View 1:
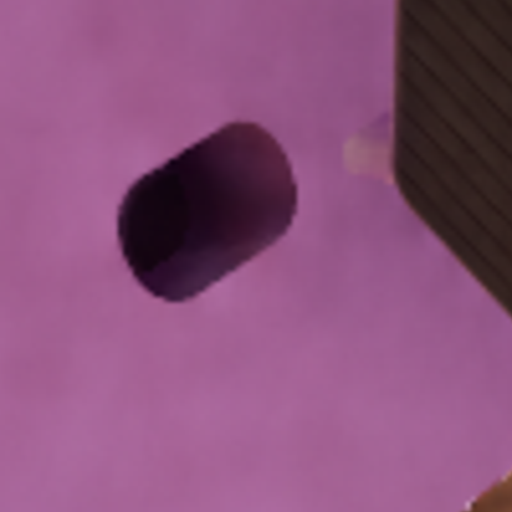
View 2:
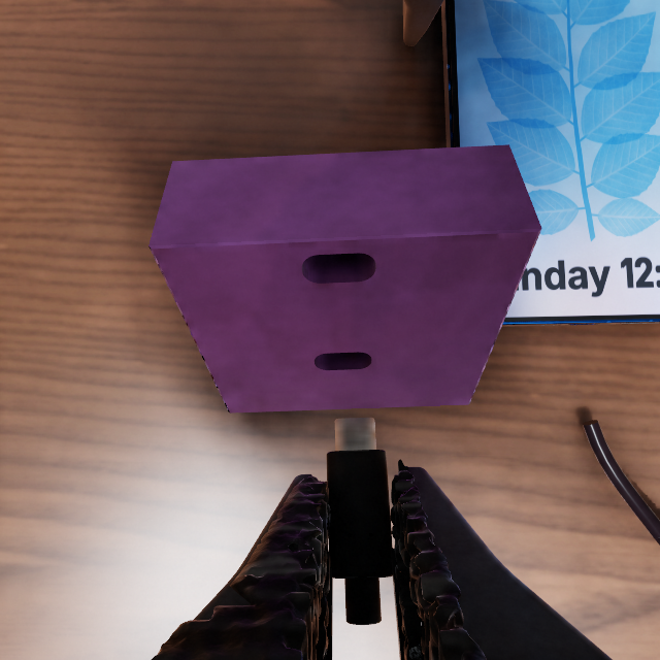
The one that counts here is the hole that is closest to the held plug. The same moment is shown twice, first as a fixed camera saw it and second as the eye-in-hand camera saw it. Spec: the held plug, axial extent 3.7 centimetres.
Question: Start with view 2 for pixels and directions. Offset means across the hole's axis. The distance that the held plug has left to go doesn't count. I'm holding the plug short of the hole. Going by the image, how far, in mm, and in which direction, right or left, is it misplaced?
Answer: 2.0 mm, right

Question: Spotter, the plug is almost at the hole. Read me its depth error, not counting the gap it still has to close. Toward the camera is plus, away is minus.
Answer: +1.9 mm

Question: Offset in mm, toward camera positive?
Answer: 1.9 mm

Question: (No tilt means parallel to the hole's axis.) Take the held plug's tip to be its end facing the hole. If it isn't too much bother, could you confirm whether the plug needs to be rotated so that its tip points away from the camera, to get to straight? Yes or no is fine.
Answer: Yes

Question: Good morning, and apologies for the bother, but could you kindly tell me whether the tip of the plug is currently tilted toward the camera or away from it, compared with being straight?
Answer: Toward

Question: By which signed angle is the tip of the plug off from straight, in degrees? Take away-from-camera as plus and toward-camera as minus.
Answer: -15°
